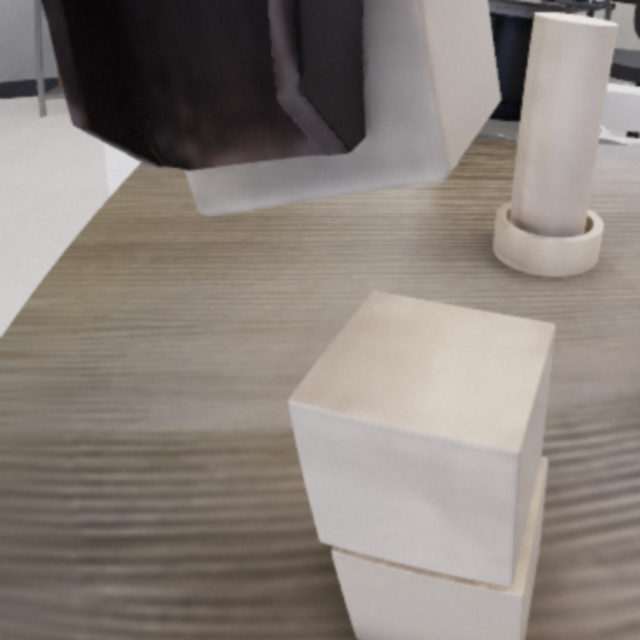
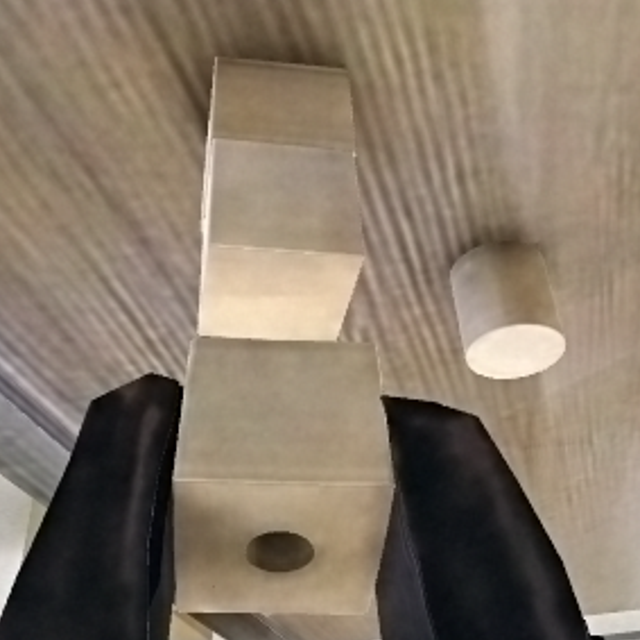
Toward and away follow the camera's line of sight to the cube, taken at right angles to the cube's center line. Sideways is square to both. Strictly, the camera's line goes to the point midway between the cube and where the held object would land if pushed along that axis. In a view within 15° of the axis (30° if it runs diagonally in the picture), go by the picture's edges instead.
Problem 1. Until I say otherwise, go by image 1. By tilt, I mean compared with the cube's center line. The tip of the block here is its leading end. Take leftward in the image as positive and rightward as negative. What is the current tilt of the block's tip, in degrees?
-15°
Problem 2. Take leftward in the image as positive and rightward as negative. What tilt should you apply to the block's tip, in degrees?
15°
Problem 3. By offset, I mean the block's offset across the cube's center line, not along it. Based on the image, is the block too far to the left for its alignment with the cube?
Yes
